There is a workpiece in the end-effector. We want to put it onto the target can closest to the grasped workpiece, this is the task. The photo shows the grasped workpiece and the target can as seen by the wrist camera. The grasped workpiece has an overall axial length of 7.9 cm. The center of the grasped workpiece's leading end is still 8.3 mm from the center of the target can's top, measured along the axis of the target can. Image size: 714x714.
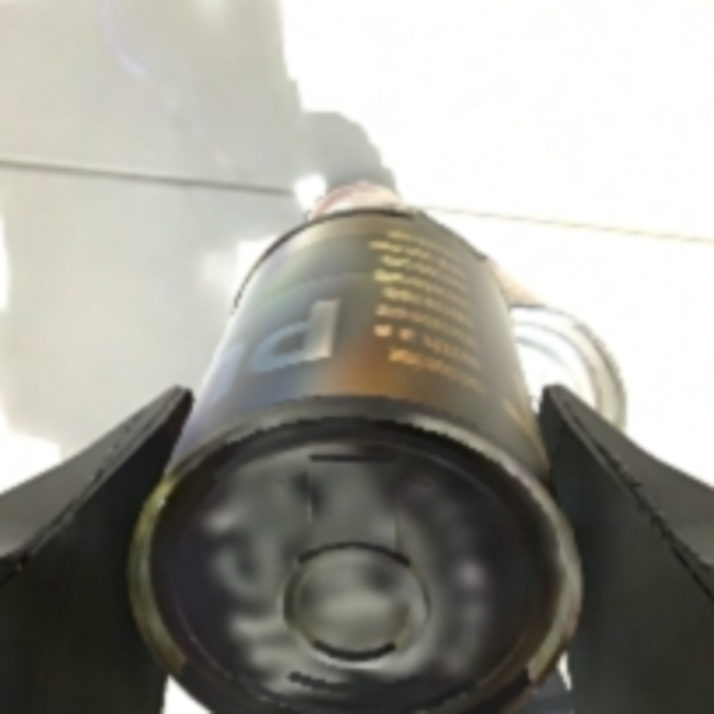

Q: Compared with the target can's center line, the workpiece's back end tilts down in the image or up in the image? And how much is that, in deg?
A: Down, 8°
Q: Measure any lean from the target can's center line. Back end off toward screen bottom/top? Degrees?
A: Toward screen bottom, 8°
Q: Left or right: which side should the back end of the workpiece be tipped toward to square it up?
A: Right
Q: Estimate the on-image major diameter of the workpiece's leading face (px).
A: 283 px
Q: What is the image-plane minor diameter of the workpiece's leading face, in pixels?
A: 258 px
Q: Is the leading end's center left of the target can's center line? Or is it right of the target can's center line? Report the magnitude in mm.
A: Left, 29.4 mm
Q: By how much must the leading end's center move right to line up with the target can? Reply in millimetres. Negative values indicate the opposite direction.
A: 29.4
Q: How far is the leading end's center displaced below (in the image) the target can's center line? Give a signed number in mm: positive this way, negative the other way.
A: -22.1
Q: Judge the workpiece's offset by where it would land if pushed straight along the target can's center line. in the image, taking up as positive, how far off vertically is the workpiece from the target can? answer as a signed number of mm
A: +22.1 mm
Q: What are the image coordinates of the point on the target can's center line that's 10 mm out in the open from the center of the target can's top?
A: (522, 445)
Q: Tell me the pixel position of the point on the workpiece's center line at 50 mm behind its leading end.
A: (363, 483)
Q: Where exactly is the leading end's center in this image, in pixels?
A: (372, 343)
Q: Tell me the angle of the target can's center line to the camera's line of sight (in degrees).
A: 26°
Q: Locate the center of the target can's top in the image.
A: (508, 428)
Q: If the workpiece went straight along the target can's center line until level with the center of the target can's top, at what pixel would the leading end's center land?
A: (366, 332)
